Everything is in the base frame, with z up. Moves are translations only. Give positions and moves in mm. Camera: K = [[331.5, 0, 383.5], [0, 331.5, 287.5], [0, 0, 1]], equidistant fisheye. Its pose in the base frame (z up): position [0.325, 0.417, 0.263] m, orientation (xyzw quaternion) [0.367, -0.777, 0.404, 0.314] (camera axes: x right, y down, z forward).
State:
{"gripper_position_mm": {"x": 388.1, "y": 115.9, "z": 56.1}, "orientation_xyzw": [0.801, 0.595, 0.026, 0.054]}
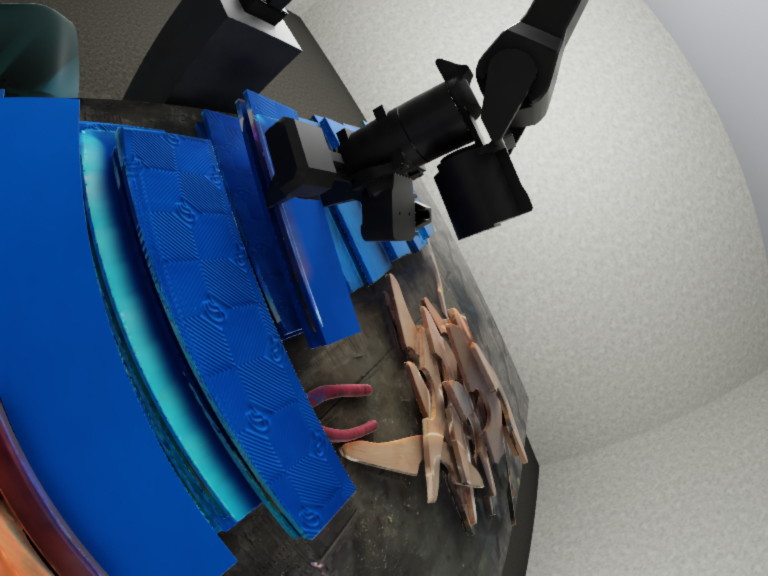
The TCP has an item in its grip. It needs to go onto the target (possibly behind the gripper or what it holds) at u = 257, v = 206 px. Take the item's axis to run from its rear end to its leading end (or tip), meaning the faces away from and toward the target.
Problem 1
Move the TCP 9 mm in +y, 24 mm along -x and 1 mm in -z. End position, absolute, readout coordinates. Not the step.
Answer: {"x": 364.1, "y": 124.9, "z": 55.1}
